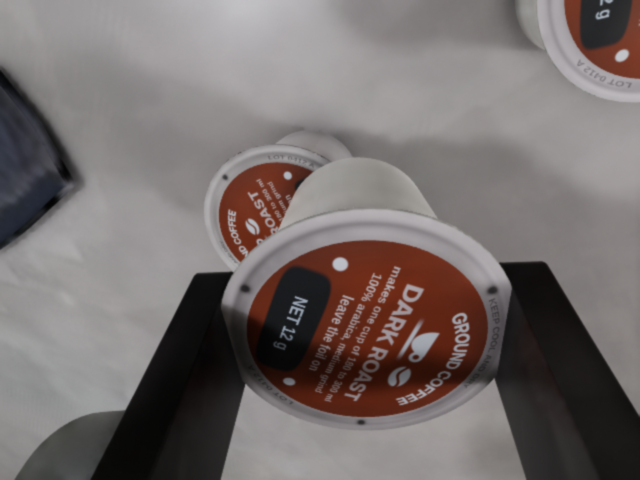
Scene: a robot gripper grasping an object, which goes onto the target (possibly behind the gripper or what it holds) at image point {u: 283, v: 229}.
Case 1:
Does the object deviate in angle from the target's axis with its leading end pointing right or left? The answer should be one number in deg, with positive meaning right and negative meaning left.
-7
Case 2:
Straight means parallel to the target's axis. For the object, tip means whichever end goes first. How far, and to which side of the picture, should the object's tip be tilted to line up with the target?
7° to the right
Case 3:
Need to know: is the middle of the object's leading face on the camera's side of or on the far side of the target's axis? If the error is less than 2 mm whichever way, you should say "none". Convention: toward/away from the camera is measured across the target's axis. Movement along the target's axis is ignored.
Camera's side
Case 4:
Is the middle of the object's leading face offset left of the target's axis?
No
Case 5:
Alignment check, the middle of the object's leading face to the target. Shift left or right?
Left
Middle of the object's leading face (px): (355, 221)
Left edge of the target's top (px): (213, 204)
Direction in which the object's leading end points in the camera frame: [0.05, -0.50, 0.86]
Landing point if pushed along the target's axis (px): (356, 216)
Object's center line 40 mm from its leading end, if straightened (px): (337, 319)
